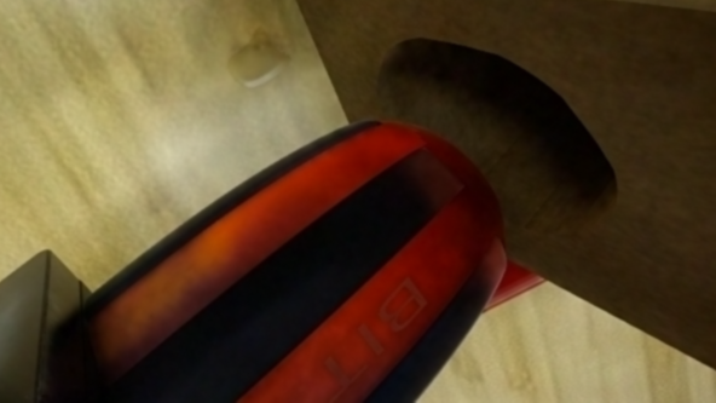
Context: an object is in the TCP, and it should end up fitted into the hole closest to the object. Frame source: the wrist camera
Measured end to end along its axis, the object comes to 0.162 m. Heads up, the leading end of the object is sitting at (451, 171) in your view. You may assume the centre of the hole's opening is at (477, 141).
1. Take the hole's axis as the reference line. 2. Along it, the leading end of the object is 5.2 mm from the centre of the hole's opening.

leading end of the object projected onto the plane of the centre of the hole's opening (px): (477, 143)
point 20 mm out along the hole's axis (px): (372, 258)
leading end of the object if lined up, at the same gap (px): (451, 170)
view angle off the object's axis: 67 degrees

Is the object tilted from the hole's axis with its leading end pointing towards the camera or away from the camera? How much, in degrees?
towards, 4 degrees

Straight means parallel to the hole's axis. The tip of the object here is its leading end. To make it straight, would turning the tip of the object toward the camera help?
No

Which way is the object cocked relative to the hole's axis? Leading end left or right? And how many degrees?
right, 6 degrees

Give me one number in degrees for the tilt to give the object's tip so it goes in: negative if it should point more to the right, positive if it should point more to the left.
+6°
